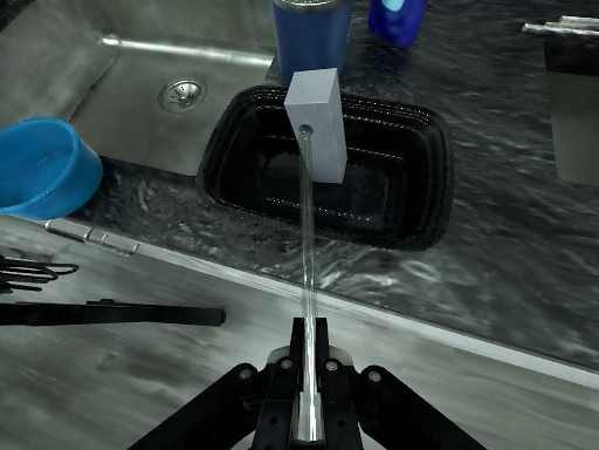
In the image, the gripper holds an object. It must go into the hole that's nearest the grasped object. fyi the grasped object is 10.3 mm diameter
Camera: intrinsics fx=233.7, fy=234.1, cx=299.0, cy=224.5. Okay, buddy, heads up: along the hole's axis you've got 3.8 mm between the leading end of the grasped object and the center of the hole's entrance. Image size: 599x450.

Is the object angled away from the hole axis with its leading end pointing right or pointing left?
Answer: left
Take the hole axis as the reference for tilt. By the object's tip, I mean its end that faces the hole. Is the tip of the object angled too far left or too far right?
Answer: Too far left
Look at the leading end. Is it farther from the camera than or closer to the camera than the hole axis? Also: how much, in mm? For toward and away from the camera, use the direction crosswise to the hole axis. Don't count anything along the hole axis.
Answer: farther, 0.8 mm
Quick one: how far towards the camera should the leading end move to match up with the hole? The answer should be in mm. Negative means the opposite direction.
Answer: 0.8
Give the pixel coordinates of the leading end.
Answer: (304, 134)
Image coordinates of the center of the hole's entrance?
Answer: (306, 130)
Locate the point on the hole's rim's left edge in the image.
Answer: (298, 128)
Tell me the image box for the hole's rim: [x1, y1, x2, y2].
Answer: [298, 124, 313, 135]
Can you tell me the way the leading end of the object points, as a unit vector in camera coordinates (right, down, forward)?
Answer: [-0.02, -0.96, 0.29]
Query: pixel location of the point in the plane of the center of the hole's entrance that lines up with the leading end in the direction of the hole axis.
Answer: (305, 130)
